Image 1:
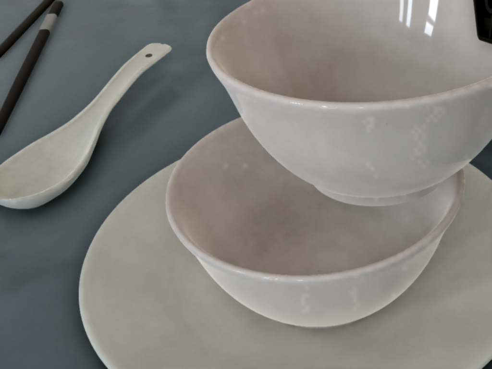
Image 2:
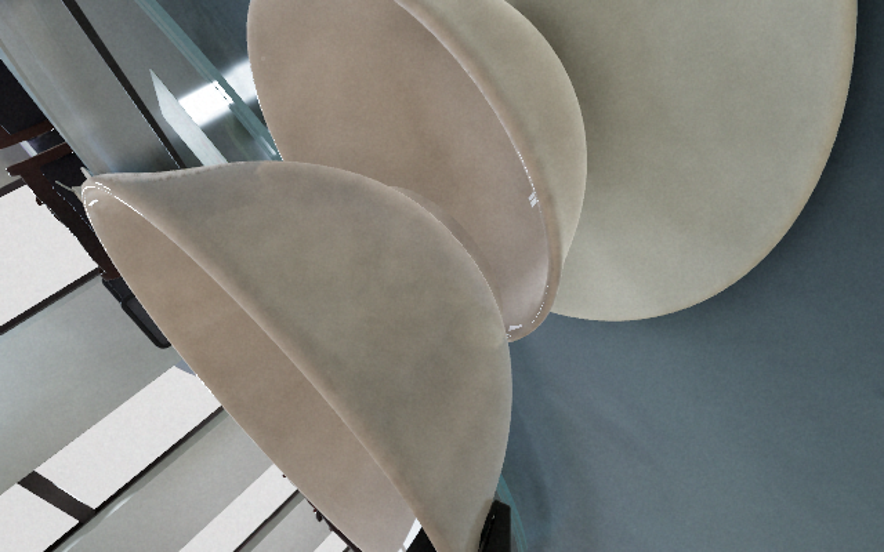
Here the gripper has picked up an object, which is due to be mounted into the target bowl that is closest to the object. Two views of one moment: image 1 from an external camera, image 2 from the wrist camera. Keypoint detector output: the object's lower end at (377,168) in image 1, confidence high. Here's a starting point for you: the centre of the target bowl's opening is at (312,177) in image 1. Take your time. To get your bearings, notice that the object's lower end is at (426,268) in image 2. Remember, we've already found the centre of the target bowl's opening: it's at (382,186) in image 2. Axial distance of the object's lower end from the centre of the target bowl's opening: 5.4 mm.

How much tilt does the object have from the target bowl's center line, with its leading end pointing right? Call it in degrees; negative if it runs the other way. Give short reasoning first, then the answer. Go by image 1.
Leading end at (377,168)
50 mm back along its center line: (372,41)
If it were straight, that would be at (371,46)
The difference has a component of 1.4 px right
At about 3.03 px/mm, that's 1.4 / 3.03 = 0.5 mm
Its rear end leans asin(0.5 / 50) = 1° that way, so its leading end points left
So: -1

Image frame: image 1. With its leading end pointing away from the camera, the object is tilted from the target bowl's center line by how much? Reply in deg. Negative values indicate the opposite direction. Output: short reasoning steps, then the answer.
Leading end at (377,168)
50 mm back along its center line: (372,41)
If it were straight, that would be at (371,46)
The difference has a component of 6.2 px farther from the camera
At about 1.45 px/mm, that's 6.2 / 1.45 = 4.3 mm
Its rear end leans asin(4.3 / 50) = 5° that way, so its leading end points closer to the camera
So: -5

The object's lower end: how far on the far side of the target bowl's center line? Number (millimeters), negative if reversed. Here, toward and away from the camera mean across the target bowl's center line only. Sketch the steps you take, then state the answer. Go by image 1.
Image 1: leading end at (377,168), target bowl at (312,177)
Image 2: leading end at (426,268), target bowl at (382,186)
Let g be the gap along the axis, d the offset away from image 1's camera, and s the offset to the right in image 1
s ≈ 24.4 mm
In image 1 it looks 1.1 mm out along the axis: 0.8 g + 0.6 d - 0.03 s = 1.1
In image 2 it looks 3.3 mm out along the axis: 0.89 g - 0.43 d - 0.14 s = 3.3
Solving: g = 5.5 mm, d = -4.3 mm
So: -4.3
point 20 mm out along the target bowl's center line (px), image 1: (307,133)
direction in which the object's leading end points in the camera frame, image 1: [0.11, 0.84, 0.53]
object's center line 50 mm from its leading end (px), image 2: (278,396)
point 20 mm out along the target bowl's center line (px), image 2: (325,227)
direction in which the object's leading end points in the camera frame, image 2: [0.64, -0.57, 0.51]
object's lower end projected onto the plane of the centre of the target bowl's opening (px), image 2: (440,257)
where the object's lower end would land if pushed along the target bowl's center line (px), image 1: (378,179)
